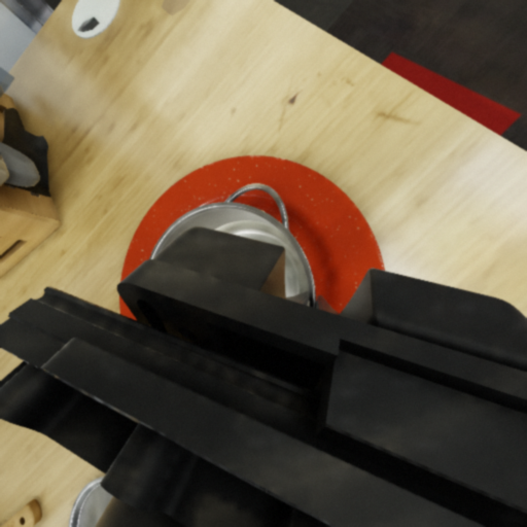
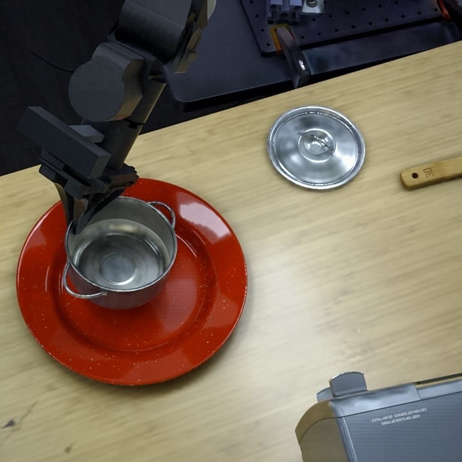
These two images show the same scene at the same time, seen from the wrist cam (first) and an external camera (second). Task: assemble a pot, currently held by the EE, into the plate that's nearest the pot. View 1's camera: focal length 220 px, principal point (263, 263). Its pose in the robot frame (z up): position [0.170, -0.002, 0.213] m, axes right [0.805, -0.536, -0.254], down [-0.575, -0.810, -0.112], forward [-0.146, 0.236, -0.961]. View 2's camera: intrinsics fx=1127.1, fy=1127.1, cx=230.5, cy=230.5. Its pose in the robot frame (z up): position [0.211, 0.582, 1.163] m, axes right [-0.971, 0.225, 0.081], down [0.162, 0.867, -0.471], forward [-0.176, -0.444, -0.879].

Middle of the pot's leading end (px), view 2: (118, 268)
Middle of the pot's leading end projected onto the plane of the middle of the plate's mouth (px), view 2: (118, 270)
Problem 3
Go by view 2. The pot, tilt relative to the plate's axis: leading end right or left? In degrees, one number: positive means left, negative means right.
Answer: 4
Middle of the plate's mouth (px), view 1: (232, 289)
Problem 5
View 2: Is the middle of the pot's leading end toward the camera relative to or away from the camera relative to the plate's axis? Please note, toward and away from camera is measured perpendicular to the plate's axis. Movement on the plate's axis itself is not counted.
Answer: Away
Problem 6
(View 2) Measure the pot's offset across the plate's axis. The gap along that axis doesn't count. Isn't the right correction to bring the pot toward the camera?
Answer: Yes
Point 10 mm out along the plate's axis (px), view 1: (228, 289)
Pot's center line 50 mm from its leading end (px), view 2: (121, 244)
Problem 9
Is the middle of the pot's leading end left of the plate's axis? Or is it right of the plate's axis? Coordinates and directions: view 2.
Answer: Left
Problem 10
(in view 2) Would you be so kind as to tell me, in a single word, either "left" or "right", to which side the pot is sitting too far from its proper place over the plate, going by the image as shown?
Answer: left
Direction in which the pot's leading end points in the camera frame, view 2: [-0.15, 0.54, 0.83]
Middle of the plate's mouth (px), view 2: (132, 275)
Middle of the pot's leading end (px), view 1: (248, 288)
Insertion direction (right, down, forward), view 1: [0.25, 0.11, 0.96]
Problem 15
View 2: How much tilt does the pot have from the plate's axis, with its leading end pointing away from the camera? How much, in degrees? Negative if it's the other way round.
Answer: -5
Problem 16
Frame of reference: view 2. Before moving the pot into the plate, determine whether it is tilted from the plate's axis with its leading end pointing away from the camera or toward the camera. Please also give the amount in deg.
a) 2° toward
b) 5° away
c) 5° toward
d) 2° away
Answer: c
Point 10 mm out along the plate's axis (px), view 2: (132, 271)
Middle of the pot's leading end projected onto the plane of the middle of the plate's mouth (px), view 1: (250, 288)
